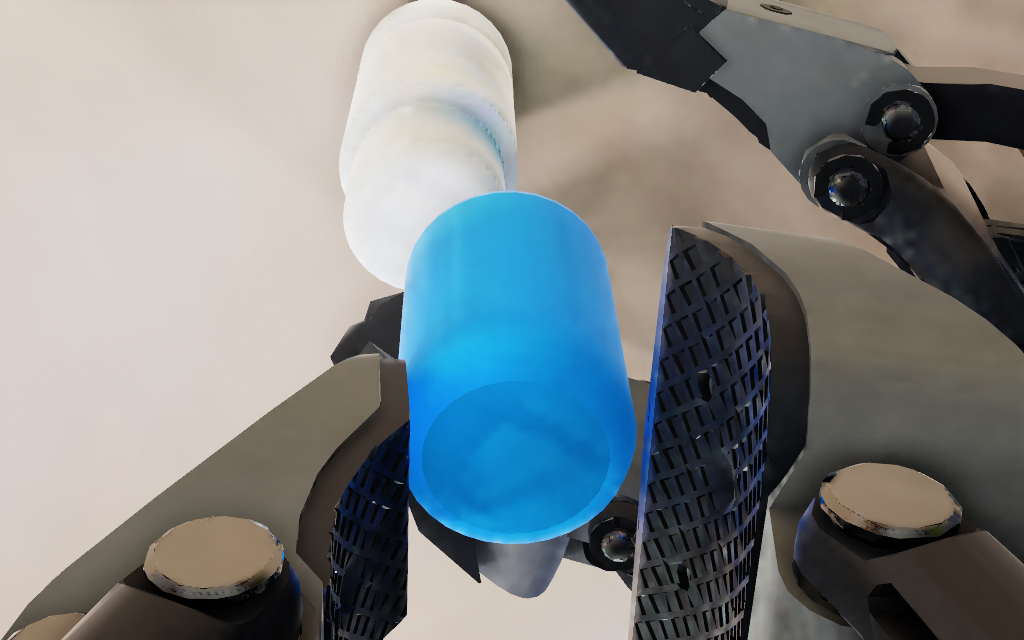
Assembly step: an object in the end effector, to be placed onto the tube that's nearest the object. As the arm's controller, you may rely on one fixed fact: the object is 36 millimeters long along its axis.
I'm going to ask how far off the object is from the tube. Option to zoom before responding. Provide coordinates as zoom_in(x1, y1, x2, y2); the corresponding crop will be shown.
zoom_in(310, 140, 780, 610)
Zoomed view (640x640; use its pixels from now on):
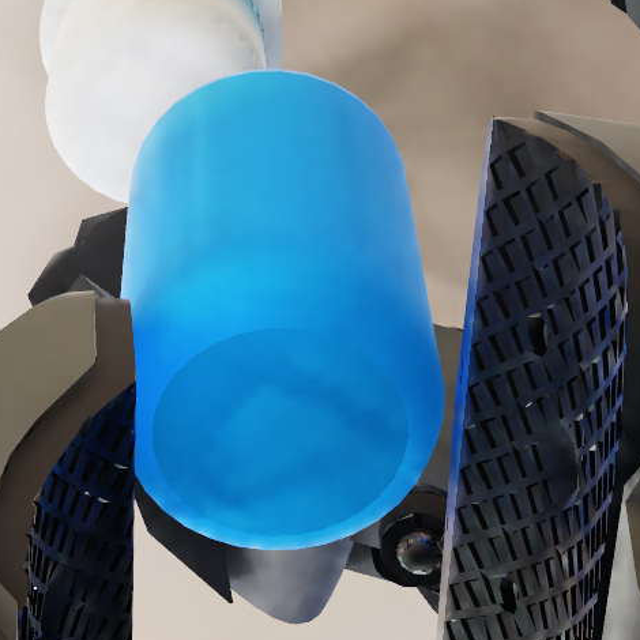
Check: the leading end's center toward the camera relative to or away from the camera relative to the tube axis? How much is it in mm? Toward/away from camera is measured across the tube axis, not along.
toward, 0.6 mm
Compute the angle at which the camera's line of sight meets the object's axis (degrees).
28°
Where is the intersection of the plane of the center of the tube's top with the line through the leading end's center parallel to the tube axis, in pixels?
(264, 112)
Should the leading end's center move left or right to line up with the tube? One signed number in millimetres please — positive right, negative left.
-10.5
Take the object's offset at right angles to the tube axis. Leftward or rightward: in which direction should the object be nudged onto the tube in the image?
Leftward
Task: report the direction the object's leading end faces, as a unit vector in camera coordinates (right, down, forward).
[-0.03, -0.50, 0.87]
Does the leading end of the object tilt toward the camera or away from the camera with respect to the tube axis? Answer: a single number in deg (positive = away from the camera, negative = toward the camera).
1
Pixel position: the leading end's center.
(268, 194)
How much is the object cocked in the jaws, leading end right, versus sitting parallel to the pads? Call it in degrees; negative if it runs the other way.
-1
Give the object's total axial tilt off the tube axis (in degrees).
1°
